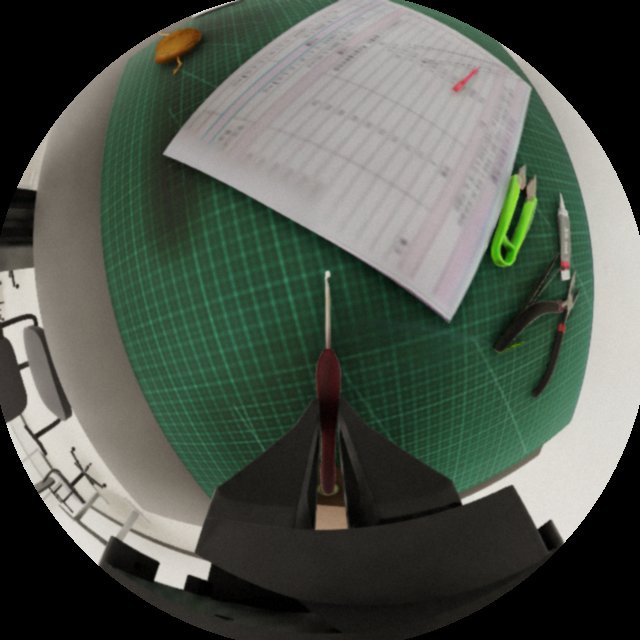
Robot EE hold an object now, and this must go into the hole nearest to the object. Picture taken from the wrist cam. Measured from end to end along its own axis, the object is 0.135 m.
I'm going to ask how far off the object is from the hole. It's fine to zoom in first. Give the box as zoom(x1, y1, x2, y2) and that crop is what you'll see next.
zoom(270, 430, 370, 530)
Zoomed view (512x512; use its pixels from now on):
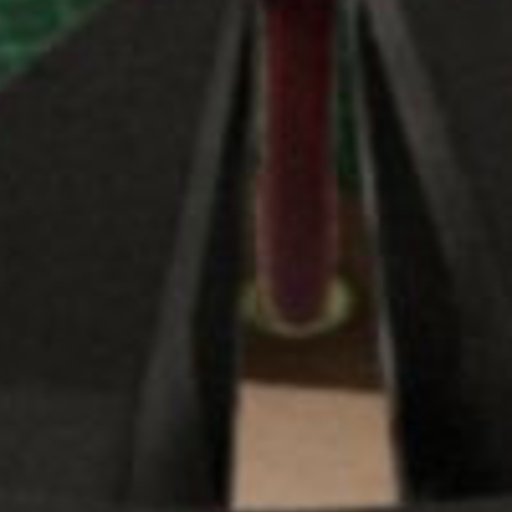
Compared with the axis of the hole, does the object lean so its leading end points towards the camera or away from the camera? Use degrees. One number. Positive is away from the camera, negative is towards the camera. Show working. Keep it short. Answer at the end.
If it were straight, the object would be seen about 35° from end-on
It's seen about 38° from end-on
Its rear end leans 38 - 35 = 3° away from the camera, so its leading end points towards the camera
Final answer: -3
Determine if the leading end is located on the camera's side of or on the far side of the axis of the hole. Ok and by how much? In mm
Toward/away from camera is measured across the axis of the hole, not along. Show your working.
Leading end at (297, 320), hole at (297, 301)
Gap along the axis ≈ 2.9 mm
Pushed straight in, it lands at (297, 332)
Its miss has a component of 31.2 px towards the camera
Scale that way ≈ 5.75 px/mm
Offset = 31.2 / 5.75 = 5.4 mm
Final answer: camera's side, 5.4 mm
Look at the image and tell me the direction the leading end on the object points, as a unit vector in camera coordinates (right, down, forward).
[0.01, 0.99, 0.15]
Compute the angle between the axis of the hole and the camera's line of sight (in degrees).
36°
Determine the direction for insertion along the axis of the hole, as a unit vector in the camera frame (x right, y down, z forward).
[0.01, 0.98, 0.21]
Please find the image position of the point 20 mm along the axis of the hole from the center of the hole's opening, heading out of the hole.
(299, 211)
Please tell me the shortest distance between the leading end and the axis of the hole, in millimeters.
5.4 mm
